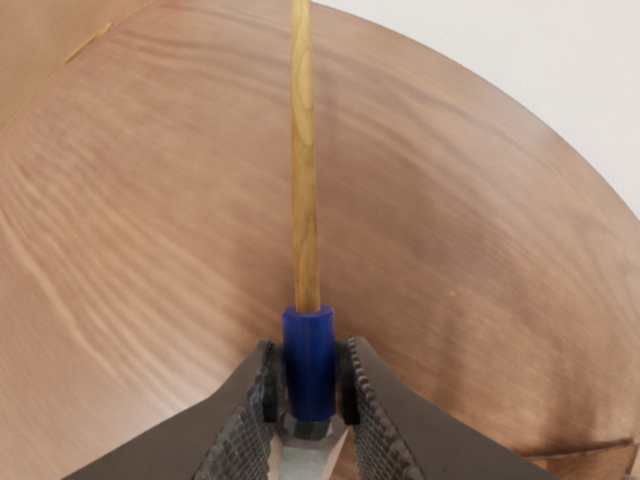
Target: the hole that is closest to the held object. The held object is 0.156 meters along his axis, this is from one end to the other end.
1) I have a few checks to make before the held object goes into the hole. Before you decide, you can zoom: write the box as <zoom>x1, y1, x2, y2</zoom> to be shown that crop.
<zoom>200, 240, 440, 480</zoom>
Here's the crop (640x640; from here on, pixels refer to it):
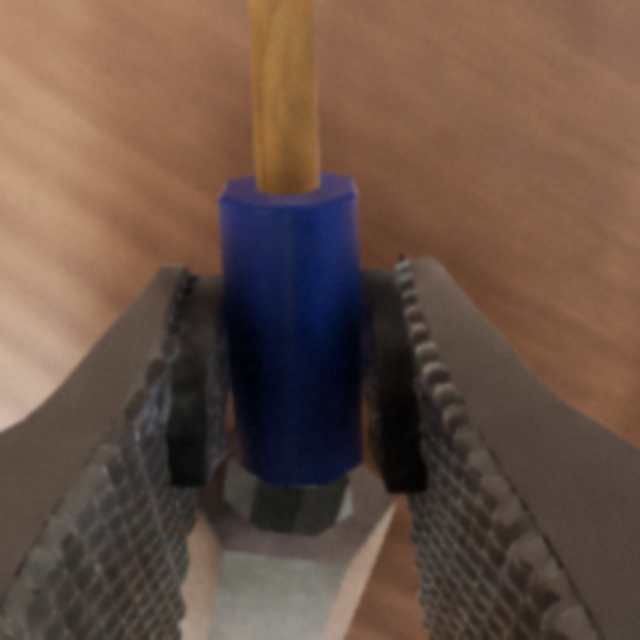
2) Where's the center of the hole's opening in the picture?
x=288, y=488
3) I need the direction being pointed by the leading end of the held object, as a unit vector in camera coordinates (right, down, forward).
[0.03, 1.00, 0.03]
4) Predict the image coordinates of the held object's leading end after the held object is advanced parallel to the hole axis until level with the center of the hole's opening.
x=292, y=487
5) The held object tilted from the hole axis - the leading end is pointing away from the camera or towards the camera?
Towards
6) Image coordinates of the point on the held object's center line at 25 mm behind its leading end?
x=292, y=277
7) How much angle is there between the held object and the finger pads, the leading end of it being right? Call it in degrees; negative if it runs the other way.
1
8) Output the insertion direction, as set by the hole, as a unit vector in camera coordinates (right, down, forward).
[-0.18, 0.97, 0.17]
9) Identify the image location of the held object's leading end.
x=300, y=454
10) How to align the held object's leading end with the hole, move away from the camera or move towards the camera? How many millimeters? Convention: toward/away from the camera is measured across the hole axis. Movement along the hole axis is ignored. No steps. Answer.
0.3 mm towards
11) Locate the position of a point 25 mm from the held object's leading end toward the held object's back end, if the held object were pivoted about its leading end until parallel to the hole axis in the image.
x=339, y=294
